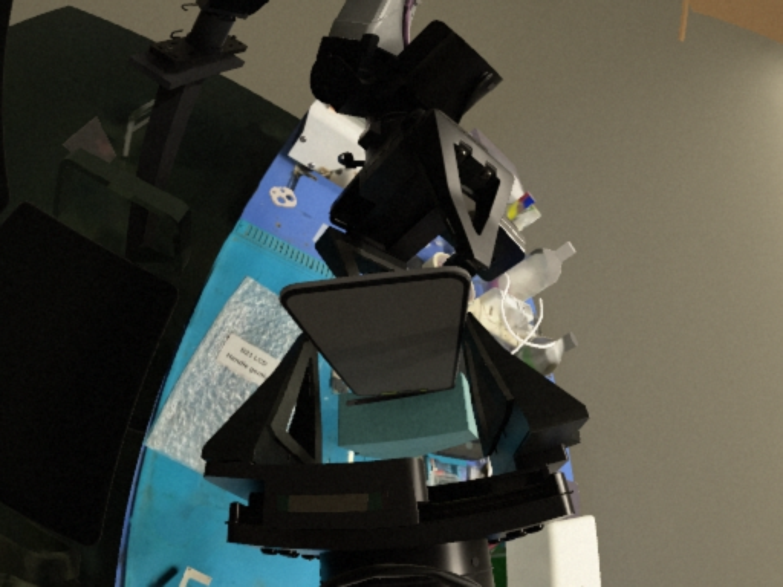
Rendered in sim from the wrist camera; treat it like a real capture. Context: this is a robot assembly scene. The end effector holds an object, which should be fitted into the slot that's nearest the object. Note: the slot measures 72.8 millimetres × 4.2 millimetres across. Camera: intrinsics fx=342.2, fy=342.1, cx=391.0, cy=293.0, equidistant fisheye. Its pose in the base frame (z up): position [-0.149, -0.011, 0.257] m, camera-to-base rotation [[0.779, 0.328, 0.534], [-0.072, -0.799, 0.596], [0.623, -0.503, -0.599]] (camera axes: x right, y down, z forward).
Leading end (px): (404,391)
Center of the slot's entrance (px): (397,395)
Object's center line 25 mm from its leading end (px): (401,381)
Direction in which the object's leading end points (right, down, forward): [0.12, 0.52, 0.84]
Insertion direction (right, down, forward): [0.37, 0.53, 0.76]

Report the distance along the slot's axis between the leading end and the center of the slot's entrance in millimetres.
Unclear from this far: probably 0 to 27 mm. A closer look would settle it.
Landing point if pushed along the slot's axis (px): (408,394)

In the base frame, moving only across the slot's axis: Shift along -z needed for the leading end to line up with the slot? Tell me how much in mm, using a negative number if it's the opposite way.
7.0

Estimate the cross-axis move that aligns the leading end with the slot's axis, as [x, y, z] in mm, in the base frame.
[-4.0, 0.9, -7.0]

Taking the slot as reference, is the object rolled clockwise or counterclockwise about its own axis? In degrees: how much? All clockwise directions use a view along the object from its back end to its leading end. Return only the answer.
Clockwise, 0.3°

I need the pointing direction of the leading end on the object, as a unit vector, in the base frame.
[0.72, 0.08, -0.69]

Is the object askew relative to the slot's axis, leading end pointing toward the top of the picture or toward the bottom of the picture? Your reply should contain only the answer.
Up

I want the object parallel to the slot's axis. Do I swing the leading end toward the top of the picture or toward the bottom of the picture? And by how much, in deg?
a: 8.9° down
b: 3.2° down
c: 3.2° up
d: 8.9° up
b

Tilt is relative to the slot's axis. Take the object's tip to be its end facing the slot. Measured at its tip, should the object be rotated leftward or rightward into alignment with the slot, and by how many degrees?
Rightward, 14.9°

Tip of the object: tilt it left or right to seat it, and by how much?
Right by 14.9°
